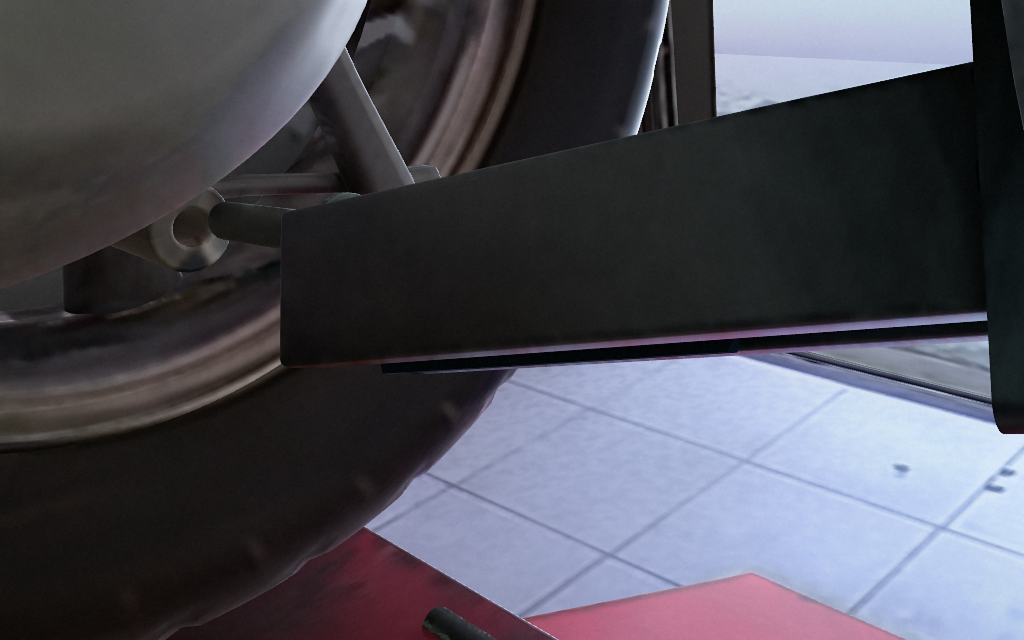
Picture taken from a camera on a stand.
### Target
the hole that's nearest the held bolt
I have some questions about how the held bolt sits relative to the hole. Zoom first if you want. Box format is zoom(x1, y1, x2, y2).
zoom(150, 130, 350, 330)
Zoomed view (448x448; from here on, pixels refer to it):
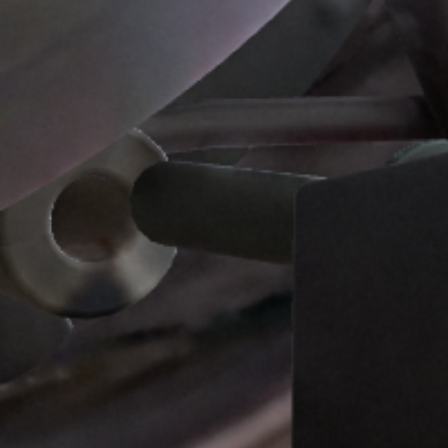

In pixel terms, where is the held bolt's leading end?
(164, 202)

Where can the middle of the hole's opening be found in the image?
(95, 220)

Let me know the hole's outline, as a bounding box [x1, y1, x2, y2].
[54, 176, 134, 263]

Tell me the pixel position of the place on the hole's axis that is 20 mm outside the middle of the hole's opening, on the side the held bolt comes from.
(235, 265)

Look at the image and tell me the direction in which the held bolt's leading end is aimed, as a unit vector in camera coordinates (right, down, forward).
[-0.67, -0.13, 0.73]

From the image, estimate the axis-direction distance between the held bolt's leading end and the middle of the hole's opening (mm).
11 mm

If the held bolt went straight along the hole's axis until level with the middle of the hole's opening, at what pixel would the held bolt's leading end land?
(88, 179)

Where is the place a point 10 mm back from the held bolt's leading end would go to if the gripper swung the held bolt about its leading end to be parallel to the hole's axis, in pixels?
(238, 224)

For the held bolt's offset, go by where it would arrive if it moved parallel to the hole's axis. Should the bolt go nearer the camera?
No

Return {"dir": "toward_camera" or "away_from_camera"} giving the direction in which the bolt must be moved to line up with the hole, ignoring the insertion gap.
{"dir": "away_from_camera"}

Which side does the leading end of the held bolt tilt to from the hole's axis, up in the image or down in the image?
Down

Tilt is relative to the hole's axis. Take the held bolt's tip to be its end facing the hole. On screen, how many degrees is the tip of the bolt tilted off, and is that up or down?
4°, down

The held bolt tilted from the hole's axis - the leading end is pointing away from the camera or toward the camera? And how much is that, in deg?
Away, 2°

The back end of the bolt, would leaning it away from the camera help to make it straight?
Yes
